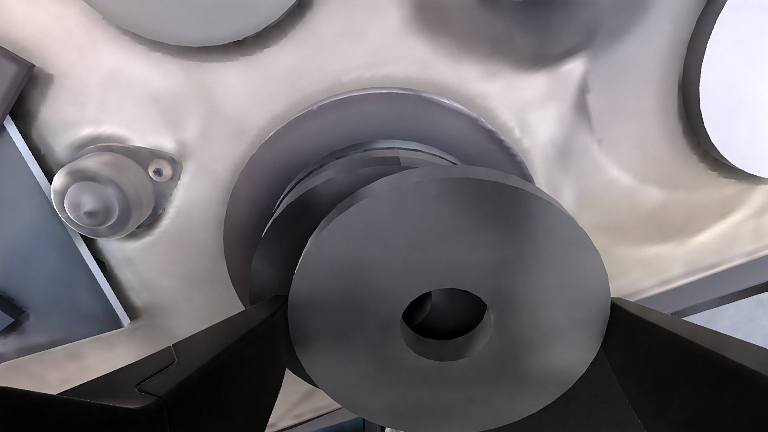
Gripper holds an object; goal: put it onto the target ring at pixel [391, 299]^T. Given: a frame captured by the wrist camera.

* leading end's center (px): [443, 306]
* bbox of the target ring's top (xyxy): [248, 164, 530, 403]
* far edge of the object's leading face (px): [458, 410]
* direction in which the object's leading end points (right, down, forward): [0.02, -0.43, 0.90]
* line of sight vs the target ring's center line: 35 deg
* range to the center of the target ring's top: 11.8 cm
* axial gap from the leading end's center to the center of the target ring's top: 6.9 mm
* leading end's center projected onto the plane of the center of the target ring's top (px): [438, 290]

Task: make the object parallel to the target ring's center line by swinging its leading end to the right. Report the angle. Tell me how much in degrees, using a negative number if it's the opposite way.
-4

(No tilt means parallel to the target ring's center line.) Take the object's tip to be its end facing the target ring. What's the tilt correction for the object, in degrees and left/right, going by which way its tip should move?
4° left
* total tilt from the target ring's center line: 4 deg
